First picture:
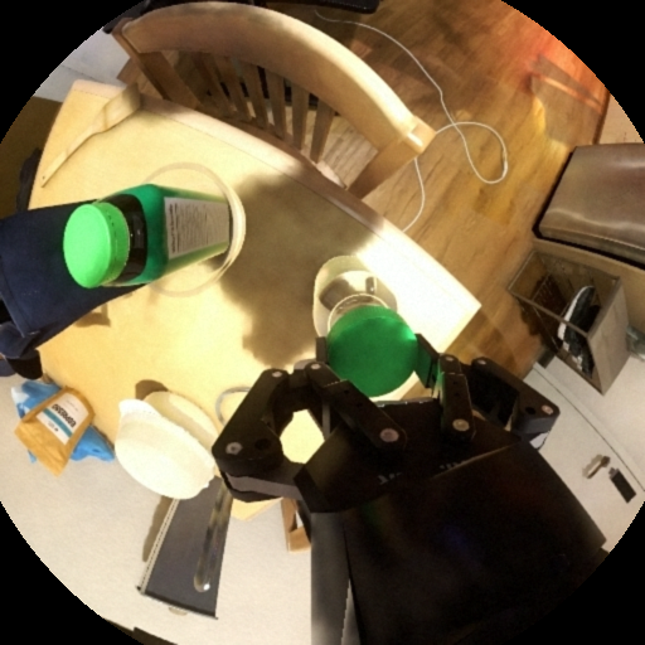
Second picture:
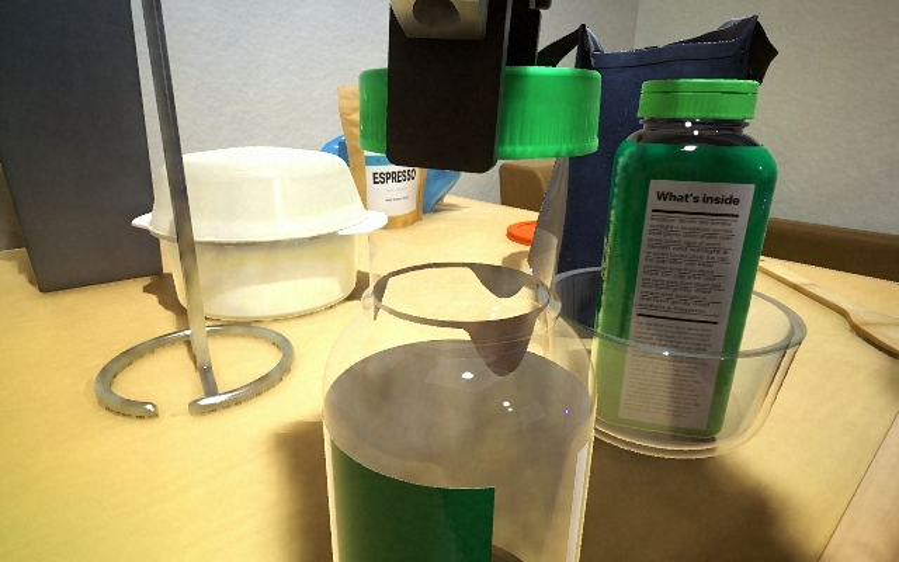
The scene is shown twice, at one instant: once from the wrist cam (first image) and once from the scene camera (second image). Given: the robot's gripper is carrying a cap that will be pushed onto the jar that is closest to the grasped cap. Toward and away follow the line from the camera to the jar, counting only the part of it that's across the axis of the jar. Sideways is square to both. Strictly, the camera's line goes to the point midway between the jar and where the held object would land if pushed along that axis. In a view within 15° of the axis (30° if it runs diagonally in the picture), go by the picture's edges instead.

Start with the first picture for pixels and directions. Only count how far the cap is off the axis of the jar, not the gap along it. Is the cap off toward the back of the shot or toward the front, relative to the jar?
Toward the front
